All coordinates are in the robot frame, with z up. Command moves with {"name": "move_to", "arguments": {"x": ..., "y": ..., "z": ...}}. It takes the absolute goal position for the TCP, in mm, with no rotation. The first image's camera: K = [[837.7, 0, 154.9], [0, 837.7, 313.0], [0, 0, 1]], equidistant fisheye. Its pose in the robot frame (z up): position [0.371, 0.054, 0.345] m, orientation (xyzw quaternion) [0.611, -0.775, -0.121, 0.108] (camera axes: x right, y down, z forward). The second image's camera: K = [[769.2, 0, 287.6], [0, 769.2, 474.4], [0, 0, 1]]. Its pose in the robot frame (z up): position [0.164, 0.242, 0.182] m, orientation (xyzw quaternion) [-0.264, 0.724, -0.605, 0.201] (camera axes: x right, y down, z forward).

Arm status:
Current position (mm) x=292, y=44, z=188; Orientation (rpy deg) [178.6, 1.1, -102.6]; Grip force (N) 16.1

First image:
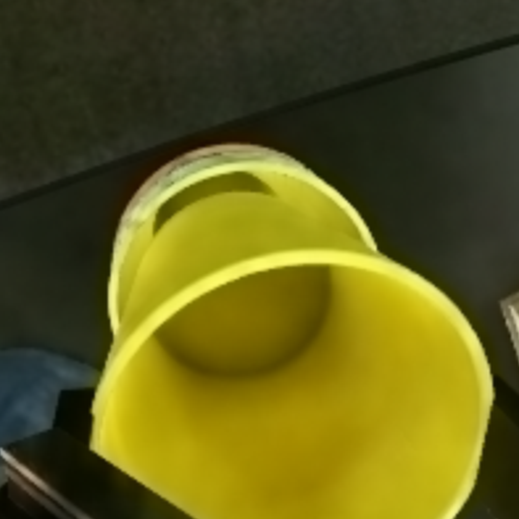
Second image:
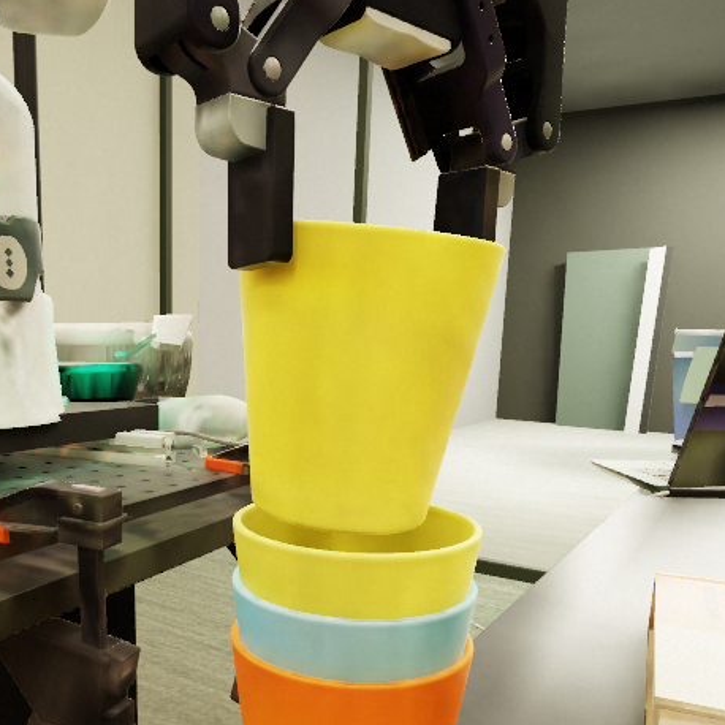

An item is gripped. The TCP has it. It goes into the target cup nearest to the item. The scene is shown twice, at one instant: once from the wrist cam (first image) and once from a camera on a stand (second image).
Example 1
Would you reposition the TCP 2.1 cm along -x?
{"name": "move_to", "arguments": {"x": 271, "y": 44, "z": 188}}

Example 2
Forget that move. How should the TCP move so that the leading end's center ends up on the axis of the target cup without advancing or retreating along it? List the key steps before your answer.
Now at x=292, y=44, z=188
Move by x=-6, y=-3, z=0
x: 292 - 6 = 286
y: 44 - 3 = 41
z: 188 + 0 = 188
So: {"name": "move_to", "arguments": {"x": 286, "y": 41, "z": 188}}

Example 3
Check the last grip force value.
16.1 N
